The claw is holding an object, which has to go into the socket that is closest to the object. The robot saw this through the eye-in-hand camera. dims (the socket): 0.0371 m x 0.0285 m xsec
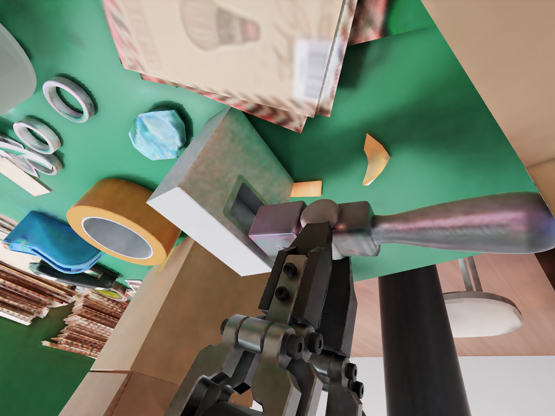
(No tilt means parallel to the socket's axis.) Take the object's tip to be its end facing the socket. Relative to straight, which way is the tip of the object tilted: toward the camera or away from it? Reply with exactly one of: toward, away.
away

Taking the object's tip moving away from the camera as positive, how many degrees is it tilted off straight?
2°

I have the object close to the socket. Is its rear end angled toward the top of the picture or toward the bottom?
Bottom

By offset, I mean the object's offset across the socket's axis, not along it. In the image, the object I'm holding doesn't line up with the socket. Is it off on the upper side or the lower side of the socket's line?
lower

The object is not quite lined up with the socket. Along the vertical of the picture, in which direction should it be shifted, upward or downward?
Upward
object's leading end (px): (266, 234)
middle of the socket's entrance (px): (254, 214)
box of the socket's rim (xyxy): [228, 180, 274, 248]
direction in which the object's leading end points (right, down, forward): [-0.83, 0.10, 0.55]
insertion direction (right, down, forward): [-0.81, 0.26, 0.53]
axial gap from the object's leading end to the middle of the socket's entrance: 5.6 mm
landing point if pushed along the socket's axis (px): (259, 236)
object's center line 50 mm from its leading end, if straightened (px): (340, 215)
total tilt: 9°
